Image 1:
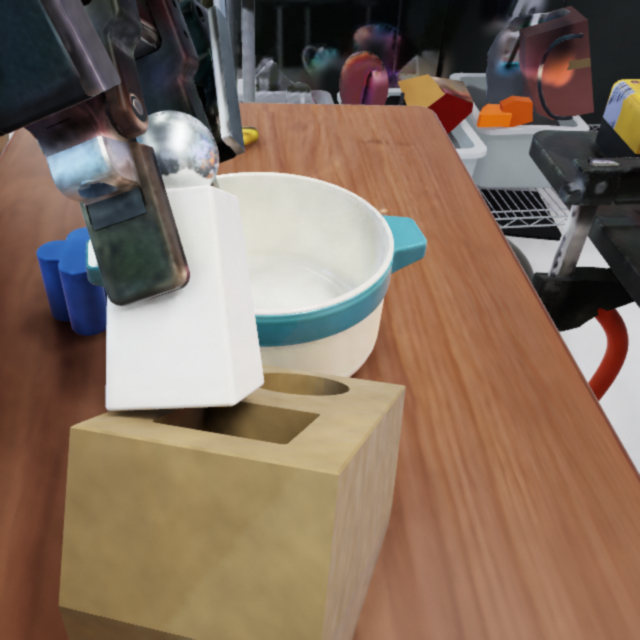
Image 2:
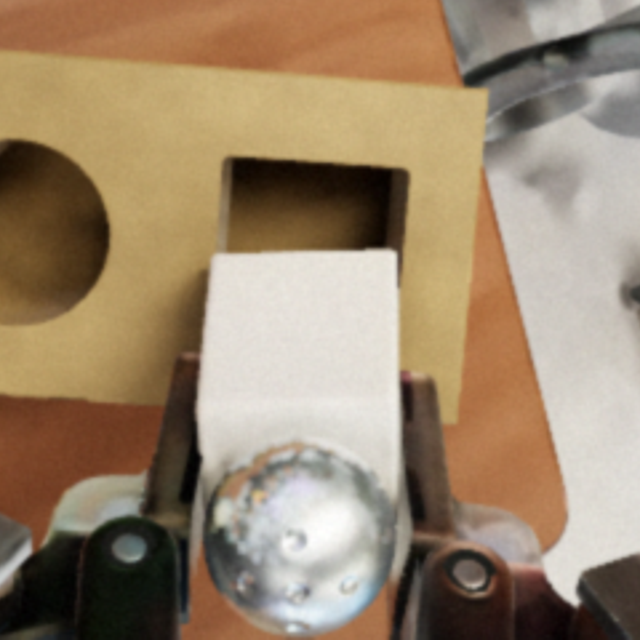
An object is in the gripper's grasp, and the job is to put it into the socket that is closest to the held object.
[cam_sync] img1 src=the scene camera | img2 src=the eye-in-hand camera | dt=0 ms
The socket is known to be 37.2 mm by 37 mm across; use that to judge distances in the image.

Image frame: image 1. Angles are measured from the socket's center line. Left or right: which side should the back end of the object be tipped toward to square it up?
Right
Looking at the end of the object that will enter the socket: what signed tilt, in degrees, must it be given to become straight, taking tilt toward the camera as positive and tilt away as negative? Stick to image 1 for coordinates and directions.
-4°
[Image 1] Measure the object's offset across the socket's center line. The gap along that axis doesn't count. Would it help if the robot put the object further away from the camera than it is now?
No
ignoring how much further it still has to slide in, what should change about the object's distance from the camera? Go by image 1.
make it closer
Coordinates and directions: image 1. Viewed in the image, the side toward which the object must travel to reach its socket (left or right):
Right
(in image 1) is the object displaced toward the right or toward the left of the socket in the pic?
toward the left
